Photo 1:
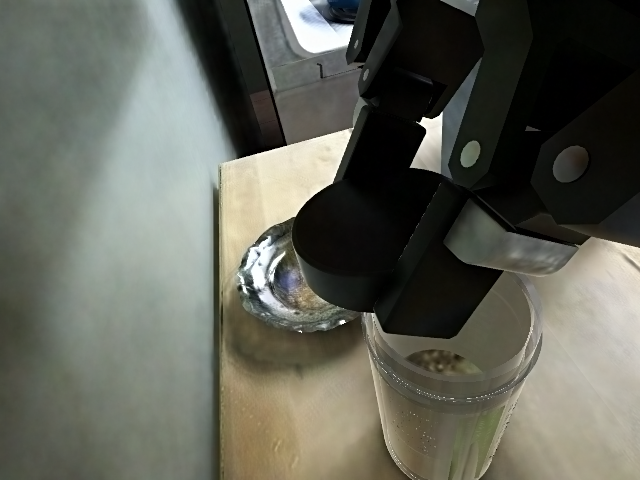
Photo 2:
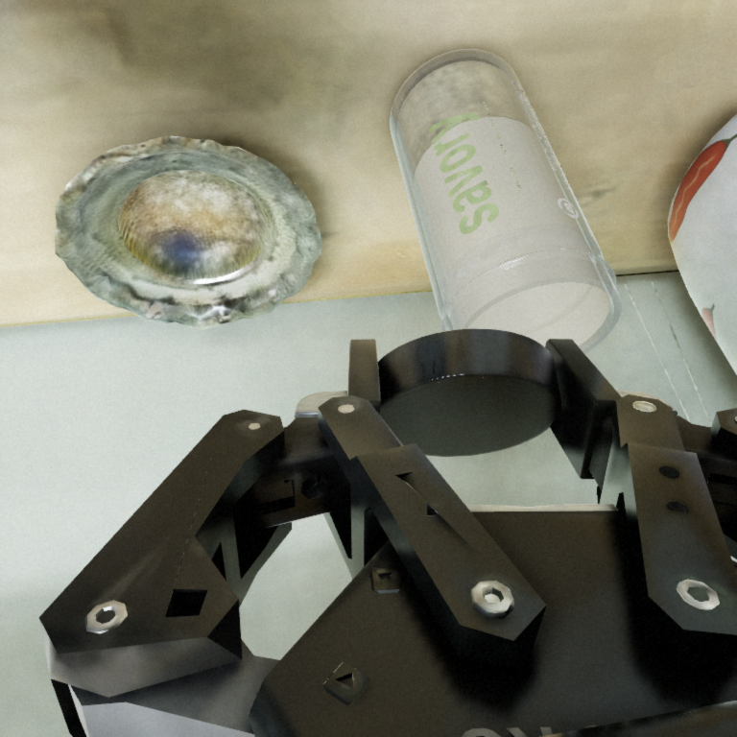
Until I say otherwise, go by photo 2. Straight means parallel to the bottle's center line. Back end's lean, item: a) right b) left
b

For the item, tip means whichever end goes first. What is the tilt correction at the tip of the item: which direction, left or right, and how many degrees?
Left, 7°

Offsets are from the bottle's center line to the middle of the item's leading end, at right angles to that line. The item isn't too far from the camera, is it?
Yes, it is.

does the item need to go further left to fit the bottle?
no
